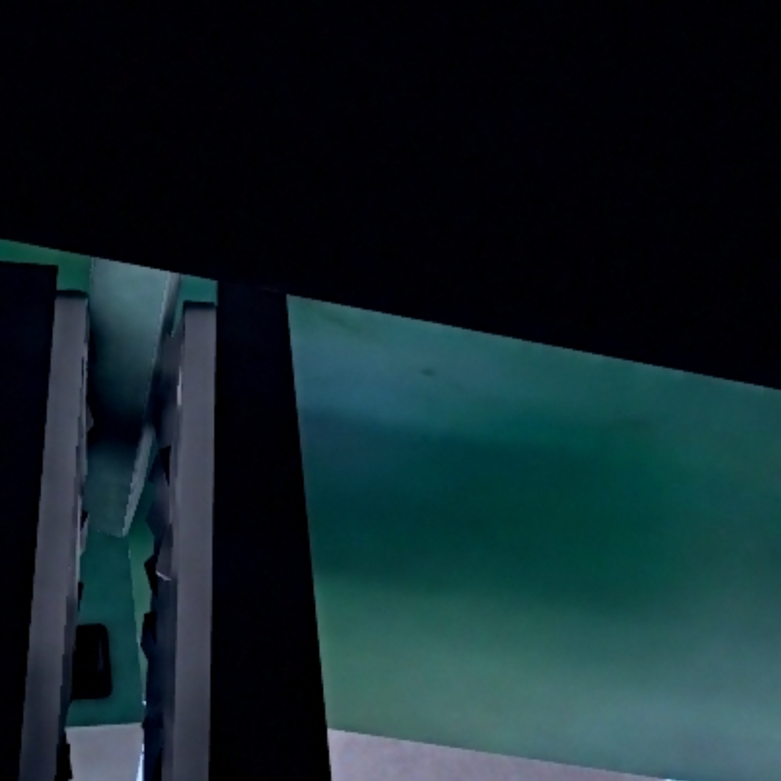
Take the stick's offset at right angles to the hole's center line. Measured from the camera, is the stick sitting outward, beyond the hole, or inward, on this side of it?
Inward
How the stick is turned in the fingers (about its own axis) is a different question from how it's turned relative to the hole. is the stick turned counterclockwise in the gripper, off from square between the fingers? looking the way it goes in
no
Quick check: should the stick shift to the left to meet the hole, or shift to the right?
It should shift to the left.
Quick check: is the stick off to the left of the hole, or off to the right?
It's off to the right.
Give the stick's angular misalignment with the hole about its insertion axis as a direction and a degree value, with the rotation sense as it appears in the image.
clockwise 21.5 deg
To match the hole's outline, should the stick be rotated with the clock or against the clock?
against
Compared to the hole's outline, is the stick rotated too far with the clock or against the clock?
with
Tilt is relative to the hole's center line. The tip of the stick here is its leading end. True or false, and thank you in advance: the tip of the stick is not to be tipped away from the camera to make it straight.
True
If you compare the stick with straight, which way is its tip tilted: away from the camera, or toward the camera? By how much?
Away from the camera, 4.1 degrees
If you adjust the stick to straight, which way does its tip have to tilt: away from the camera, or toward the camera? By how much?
Toward the camera, 4.1 degrees
